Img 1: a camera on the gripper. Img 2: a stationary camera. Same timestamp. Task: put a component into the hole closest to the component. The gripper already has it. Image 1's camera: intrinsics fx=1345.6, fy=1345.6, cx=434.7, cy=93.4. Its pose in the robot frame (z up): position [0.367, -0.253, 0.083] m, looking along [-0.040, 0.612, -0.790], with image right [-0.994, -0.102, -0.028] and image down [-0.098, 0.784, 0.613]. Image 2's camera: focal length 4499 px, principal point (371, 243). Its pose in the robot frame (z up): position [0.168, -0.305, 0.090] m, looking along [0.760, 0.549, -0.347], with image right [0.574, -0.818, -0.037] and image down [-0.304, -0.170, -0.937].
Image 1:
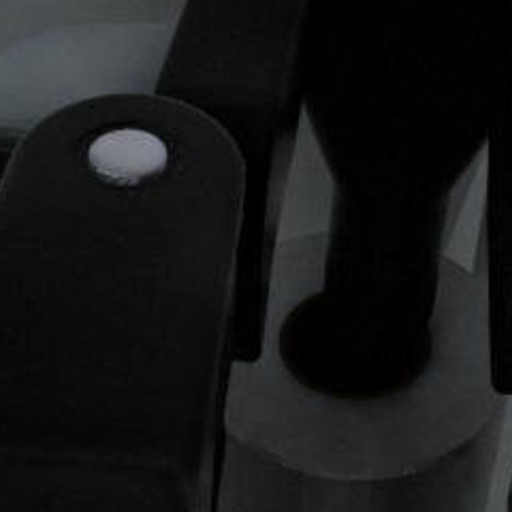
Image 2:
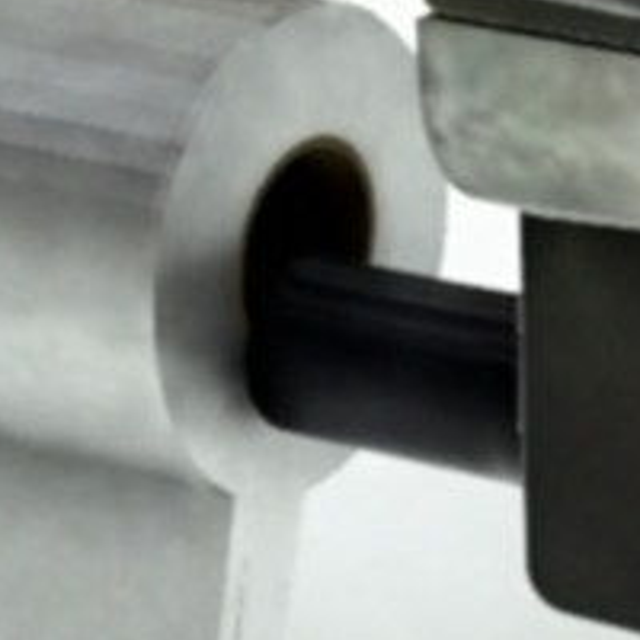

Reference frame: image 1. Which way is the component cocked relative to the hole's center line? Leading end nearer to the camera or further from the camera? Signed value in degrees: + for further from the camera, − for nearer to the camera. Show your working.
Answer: If it were straight, the component would be seen about 43° from end-on
It's seen about 43° from end-on
Its tail end leans 43 - 43 = 0°
So: 0

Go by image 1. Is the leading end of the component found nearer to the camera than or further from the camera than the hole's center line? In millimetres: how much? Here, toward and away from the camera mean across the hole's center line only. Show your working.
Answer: Image 1: leading end at (378, 302), hole at (355, 340)
Image 2: leading end at (296, 341), hole at (307, 253)
Let g be the gap along the axis, d the offset away from image 1's camera, and s the offset to the right in image 1
s ≈ 1.8 mm
In image 1 it looks 3.8 mm out along the axis: 0.66 g + 0.75 d - 0.01 s = 3.8
In image 2 it looks 5.2 mm across the axis (down is positive): 0.91 d + 0.41 s = 5.2
Solving: g = 0.2 mm, d = 4.9 mm
So: 4.9 mm further

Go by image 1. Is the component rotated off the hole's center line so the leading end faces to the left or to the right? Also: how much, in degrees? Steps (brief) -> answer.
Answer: Leading end at (378, 302)
30 mm back along its center line: (408, 55)
If it were straight, that would be at (405, 53)
The difference has a component of 3.0 px to the right
At about 12.06 px/mm, that's 3.0 / 12.06 = 0.2 mm
Its tail end leans asin(0.2 / 30) = 0° that way
So: 0°
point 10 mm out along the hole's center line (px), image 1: (362, 265)
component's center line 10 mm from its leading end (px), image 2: (435, 371)
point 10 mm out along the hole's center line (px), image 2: (447, 283)
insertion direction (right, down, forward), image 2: [-0.82, -0.17, 0.55]
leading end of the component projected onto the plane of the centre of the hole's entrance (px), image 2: (292, 340)
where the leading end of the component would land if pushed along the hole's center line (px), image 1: (378, 304)
